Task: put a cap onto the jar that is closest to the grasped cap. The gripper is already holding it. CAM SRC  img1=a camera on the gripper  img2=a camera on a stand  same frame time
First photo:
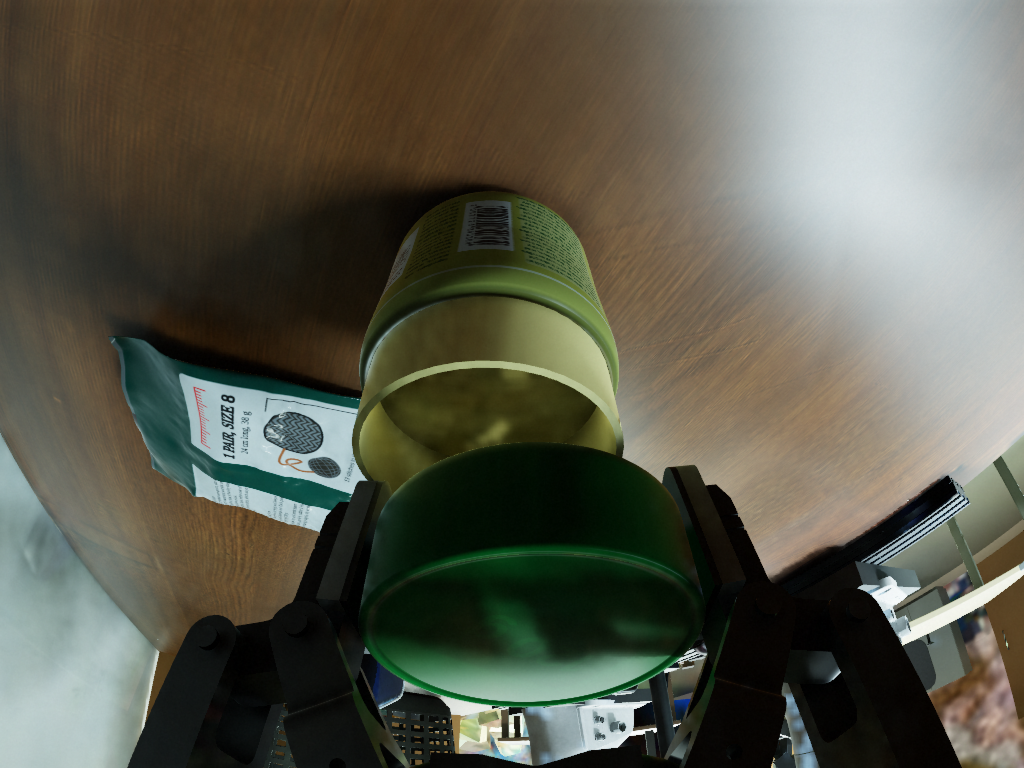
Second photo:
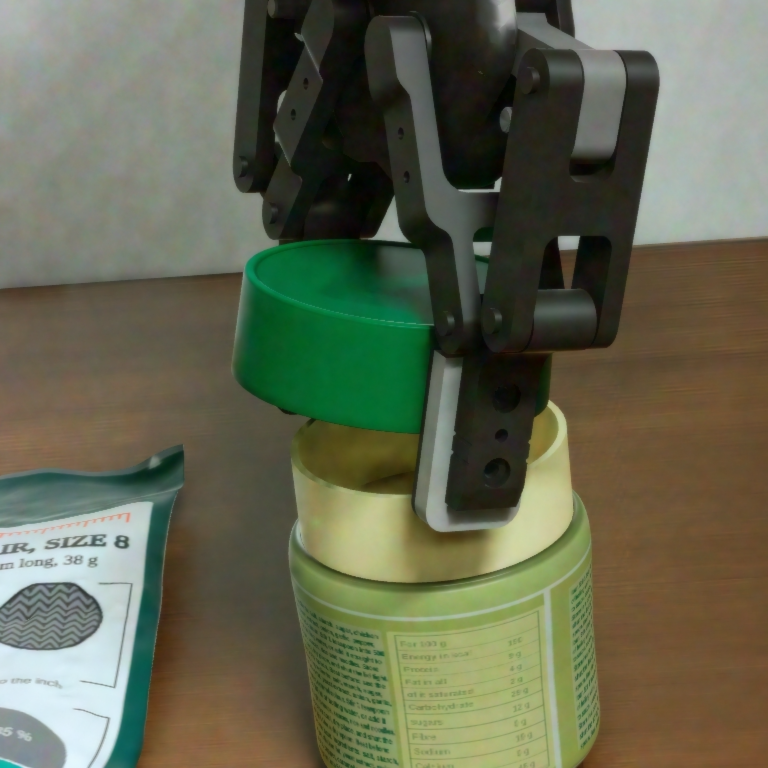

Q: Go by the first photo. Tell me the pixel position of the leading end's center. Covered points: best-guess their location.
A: (529, 561)
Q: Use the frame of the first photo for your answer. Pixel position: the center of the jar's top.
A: (487, 462)
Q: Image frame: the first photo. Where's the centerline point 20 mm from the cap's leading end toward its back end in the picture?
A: (532, 640)
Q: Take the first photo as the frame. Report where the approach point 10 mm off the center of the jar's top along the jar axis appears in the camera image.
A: (486, 500)
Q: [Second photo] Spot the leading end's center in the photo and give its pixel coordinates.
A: (390, 381)
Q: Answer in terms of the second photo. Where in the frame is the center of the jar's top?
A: (428, 436)
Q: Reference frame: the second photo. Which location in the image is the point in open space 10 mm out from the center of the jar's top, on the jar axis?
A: (423, 395)
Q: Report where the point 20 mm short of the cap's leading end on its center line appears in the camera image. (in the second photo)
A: (399, 292)
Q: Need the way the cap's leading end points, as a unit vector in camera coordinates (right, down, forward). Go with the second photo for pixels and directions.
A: [-0.10, 0.95, 0.30]
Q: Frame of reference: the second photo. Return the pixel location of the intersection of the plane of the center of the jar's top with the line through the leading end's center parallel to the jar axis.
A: (399, 463)
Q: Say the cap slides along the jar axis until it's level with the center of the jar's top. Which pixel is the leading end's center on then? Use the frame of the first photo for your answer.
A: (526, 488)
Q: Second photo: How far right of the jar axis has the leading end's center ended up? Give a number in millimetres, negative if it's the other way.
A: -6.9
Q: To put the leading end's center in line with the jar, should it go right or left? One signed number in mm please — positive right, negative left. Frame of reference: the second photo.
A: 6.9
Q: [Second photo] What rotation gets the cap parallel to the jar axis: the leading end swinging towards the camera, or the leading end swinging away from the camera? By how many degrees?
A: Away, 6°
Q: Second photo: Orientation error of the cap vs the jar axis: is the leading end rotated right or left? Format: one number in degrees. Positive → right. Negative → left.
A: -12
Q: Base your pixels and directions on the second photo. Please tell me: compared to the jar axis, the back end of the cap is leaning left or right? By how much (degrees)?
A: Right, 12°
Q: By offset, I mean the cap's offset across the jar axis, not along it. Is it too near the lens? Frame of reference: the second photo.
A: Yes
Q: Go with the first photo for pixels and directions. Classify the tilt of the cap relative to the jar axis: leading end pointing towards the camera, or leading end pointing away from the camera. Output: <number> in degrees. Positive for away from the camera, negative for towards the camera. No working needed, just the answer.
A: 13
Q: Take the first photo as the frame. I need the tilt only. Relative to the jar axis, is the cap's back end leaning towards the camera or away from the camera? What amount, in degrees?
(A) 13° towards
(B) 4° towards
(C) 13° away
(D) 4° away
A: A
